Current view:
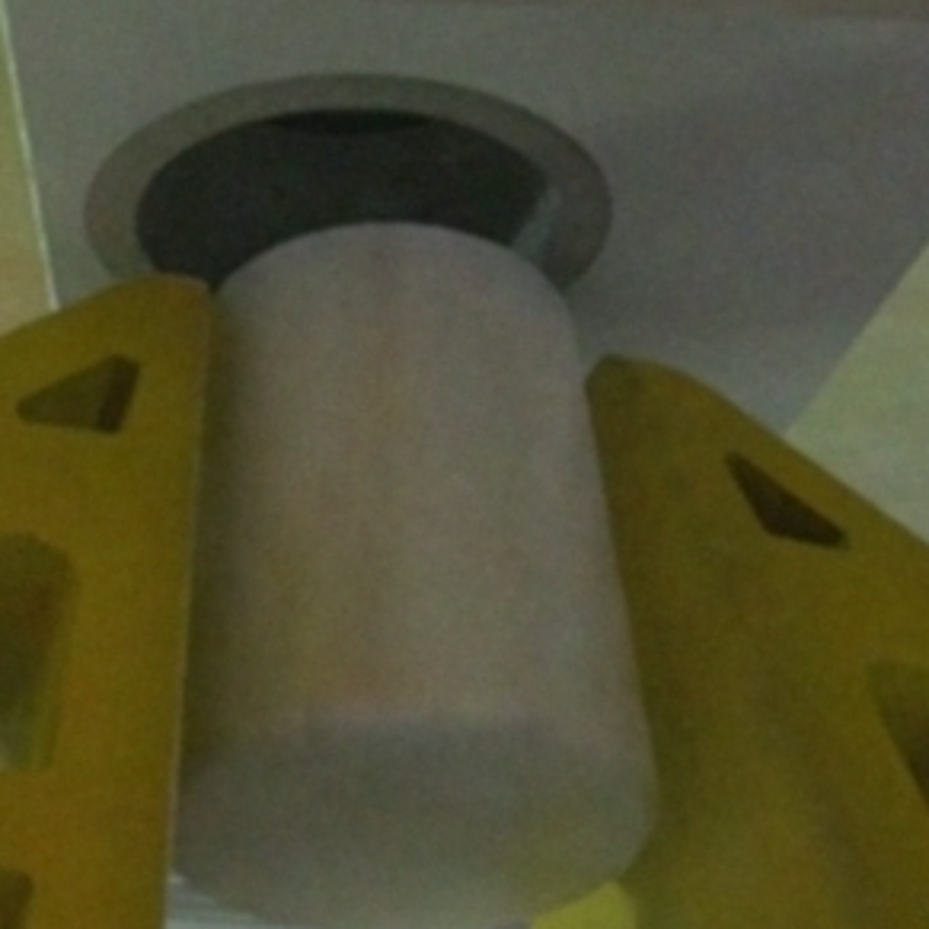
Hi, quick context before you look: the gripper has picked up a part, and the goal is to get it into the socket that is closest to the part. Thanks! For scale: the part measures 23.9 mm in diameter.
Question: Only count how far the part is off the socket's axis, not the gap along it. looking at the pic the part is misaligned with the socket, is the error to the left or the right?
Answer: to the right
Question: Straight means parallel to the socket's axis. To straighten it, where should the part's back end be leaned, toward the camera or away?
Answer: It should be leaned away from the camera.
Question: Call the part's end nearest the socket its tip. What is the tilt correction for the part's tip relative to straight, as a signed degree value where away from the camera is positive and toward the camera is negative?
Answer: -11°
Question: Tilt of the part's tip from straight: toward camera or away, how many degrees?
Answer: Away, 11°
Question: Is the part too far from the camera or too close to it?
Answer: Too far from the camera, by 9 mm.
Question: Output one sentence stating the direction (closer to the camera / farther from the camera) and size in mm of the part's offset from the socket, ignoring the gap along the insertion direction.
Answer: The part is 9 mm farther from the camera.
